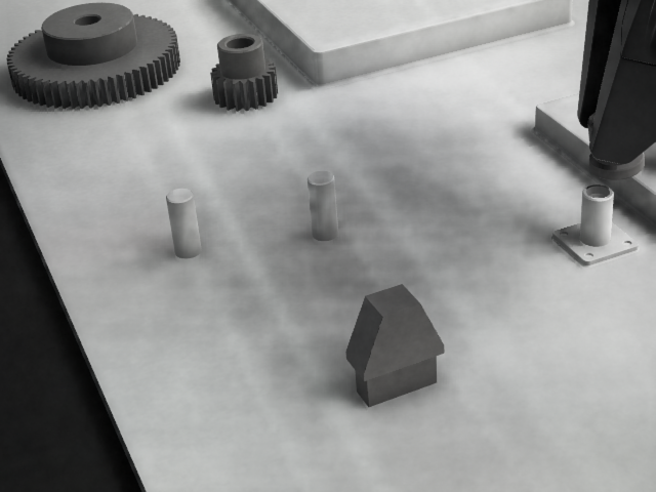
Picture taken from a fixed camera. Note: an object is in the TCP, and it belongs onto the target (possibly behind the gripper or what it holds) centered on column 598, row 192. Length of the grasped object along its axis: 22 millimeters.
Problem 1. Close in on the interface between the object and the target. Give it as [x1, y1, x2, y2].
[536, 120, 656, 240]
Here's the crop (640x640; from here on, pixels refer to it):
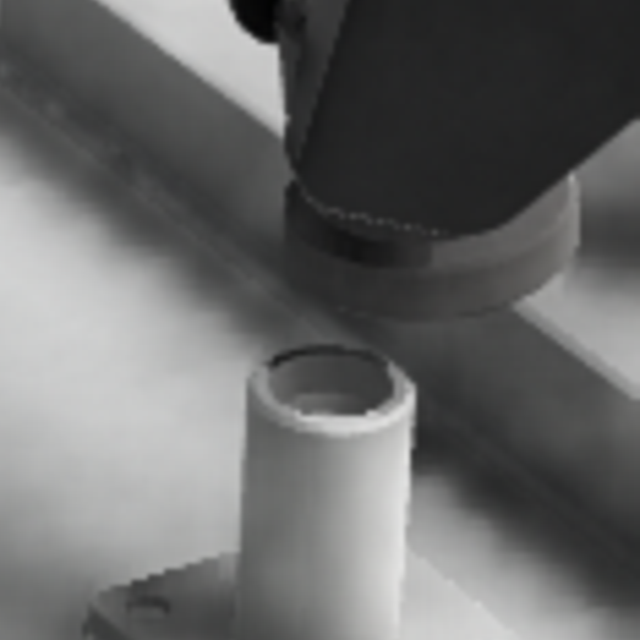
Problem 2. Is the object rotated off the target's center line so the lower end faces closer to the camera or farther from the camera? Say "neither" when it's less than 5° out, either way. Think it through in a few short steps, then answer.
If it were straight, the object would be seen about 60° from end-on
It's seen about 58° from end-on
Its back end leans 60 - 58 = 2° closer to the camera, so its lower end points farther from the camera
Answer: neither
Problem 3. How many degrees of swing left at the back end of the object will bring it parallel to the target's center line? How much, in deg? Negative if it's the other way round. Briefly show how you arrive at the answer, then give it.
Lower end at (430, 248)
10 mm back along its center line: (419, 79)
If it were straight, that would be at (442, 75)
The difference has a component of 22.5 px left
At about 20.44 px/mm, that's 22.5 / 20.44 = 1.1 mm
Its back end leans asin(1.1 / 10) = 6° that way, so its lower end points right
Answer: -6
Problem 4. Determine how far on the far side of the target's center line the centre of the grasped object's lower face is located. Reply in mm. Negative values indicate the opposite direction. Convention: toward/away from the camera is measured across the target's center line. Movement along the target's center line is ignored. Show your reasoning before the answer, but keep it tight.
Lower end at (430, 248), target at (330, 384)
Gap along the axis ≈ 3.7 mm
Pushed straight on, it lands at (426, 311)
Its miss has a component of 78.7 px farther from the camera
Scale that way ≈ 9.99 px/mm
Offset = 78.7 / 9.99 = 7.9 mm
Answer: 7.9
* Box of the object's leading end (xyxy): [283, 172, 578, 327]
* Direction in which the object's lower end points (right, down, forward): [0.18, 0.81, 0.55]
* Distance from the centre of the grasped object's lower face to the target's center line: 9.1 mm
